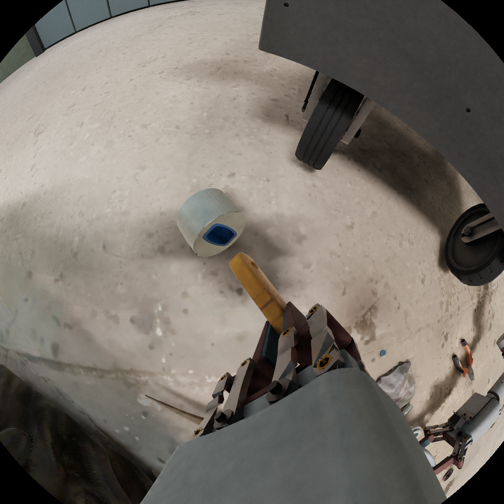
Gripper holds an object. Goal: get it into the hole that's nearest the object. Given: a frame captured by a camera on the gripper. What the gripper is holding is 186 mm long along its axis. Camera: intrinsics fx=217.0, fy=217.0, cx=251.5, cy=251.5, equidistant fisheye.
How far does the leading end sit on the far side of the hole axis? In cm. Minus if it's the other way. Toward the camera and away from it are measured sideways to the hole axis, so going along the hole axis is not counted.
-0.02
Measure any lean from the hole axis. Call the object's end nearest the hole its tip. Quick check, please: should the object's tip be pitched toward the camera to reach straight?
Yes
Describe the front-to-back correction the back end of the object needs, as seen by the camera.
Leaning away from the camera
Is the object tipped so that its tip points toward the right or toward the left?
Its tip points toward the right.
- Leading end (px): [238, 258]
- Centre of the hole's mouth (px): [221, 235]
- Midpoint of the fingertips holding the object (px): [285, 321]
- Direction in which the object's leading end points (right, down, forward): [-0.52, -0.67, 0.53]
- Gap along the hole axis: 3.21 cm
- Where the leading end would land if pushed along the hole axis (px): [220, 235]
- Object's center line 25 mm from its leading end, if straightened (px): [254, 278]
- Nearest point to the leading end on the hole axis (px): [238, 258]
